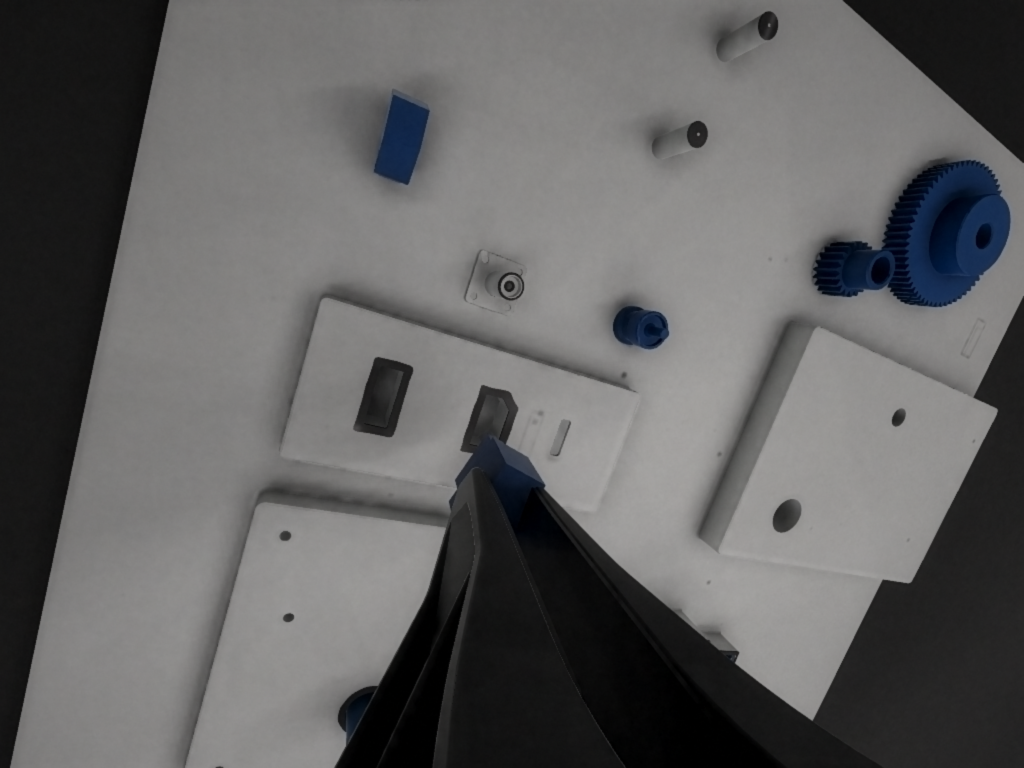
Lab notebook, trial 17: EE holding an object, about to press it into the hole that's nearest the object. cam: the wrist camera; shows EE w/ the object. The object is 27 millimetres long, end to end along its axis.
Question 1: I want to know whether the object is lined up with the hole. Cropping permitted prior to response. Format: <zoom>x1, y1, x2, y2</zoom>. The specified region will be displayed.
<zoom>370, 330, 540, 500</zoom>
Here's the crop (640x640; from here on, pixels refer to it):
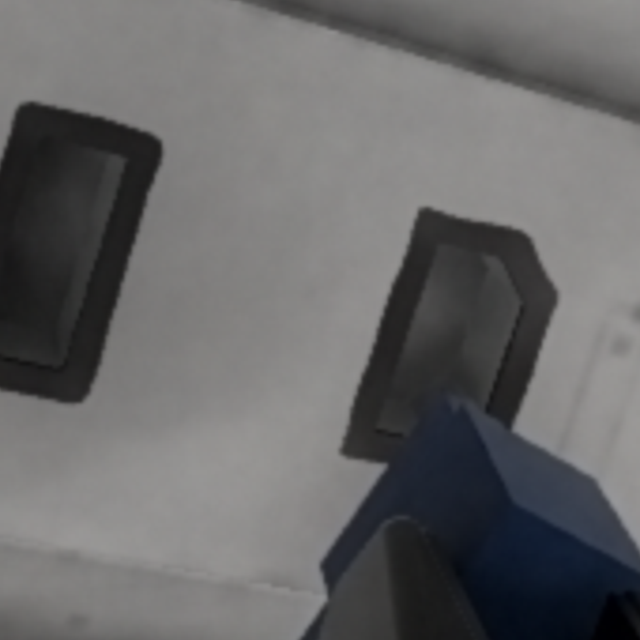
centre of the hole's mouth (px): (456, 350)
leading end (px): (421, 499)
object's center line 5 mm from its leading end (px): (432, 527)
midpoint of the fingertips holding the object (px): (471, 569)
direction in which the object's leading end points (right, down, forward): [-0.23, -0.26, 0.94]
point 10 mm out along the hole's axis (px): (489, 387)
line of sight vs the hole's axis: 25.2°
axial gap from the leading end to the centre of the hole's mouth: 23.3 mm
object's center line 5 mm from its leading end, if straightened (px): (438, 526)
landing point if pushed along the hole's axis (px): (354, 396)

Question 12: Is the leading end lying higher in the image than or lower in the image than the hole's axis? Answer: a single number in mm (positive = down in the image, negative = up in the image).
3.2

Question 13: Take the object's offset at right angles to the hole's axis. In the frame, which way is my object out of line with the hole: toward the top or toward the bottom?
bottom

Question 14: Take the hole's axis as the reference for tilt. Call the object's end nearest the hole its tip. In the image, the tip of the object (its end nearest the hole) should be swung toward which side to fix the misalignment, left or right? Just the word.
left

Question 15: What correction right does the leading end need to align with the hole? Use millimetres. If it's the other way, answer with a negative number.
9.6

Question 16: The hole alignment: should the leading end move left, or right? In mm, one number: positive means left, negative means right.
-9.6
